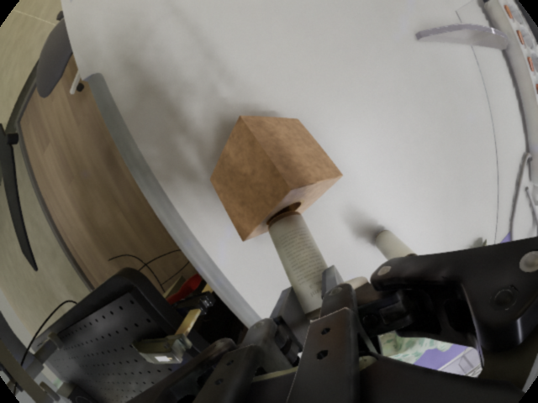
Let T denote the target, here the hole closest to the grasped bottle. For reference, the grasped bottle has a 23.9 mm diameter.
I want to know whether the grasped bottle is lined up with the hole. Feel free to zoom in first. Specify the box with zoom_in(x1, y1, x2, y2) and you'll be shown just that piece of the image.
zoom_in(220, 130, 400, 310)
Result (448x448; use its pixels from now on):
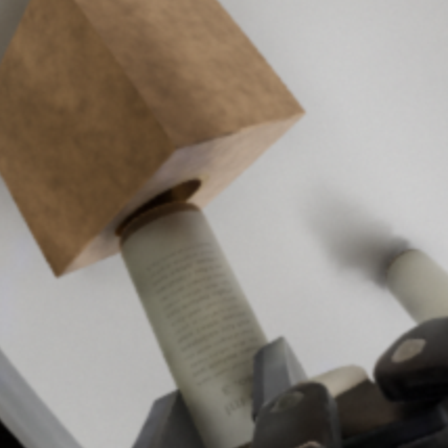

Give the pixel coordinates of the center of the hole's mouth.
(158, 208)

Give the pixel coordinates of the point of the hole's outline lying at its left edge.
(115, 235)

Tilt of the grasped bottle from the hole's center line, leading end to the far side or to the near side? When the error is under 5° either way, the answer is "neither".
far side

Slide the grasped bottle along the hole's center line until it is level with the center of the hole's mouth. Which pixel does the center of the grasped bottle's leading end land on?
(150, 213)

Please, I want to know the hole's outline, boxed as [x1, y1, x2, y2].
[114, 178, 201, 236]

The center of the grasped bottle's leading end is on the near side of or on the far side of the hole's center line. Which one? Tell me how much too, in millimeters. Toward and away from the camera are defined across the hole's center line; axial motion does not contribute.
Unclear from this view: probably between 4 mm to the near side and 7 mm to the far side. I'd look again from closer, or from another side.

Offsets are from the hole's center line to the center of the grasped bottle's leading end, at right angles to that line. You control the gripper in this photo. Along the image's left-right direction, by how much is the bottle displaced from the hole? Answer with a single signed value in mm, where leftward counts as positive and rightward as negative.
+2 mm

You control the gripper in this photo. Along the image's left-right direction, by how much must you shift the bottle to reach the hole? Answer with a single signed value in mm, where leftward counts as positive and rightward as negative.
-2 mm

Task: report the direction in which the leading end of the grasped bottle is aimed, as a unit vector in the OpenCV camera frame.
[-0.35, -0.78, 0.51]

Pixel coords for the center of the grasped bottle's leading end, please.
(158, 225)

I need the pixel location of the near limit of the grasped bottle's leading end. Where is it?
(148, 207)
